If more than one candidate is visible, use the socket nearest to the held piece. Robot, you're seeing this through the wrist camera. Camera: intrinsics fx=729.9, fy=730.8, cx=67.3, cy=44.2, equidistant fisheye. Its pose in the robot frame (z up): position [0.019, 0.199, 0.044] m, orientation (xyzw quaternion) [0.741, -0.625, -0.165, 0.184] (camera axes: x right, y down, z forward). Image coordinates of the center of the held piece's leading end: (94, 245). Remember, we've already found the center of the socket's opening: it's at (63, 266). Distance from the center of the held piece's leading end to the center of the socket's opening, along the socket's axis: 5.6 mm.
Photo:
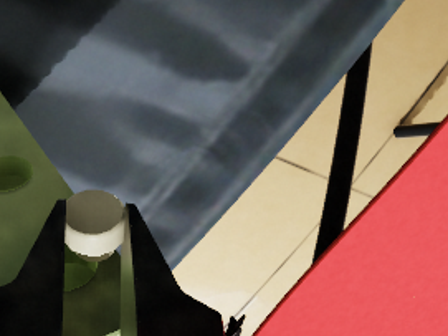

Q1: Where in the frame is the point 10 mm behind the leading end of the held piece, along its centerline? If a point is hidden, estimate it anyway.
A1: (92, 211)

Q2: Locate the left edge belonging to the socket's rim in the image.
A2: (28, 271)

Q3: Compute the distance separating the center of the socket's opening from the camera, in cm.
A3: 14.4 cm

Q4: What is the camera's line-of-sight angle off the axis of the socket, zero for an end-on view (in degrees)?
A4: 45°

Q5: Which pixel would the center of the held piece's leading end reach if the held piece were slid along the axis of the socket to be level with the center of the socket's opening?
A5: (97, 265)

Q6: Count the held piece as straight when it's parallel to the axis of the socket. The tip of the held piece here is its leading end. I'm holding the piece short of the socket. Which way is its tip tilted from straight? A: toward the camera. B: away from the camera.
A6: B

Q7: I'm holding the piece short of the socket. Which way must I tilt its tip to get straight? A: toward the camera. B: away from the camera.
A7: A

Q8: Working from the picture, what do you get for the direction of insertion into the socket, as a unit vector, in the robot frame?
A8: [-0.96, -0.28, 0.00]

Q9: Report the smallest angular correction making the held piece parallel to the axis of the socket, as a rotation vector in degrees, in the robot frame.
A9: [-2, 8, 3]

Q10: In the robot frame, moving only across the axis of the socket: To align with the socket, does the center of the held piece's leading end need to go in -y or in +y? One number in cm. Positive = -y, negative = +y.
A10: -0.64

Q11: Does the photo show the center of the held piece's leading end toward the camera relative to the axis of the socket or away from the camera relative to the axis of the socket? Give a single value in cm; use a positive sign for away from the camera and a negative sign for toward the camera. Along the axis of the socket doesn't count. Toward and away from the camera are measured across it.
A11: -0.12
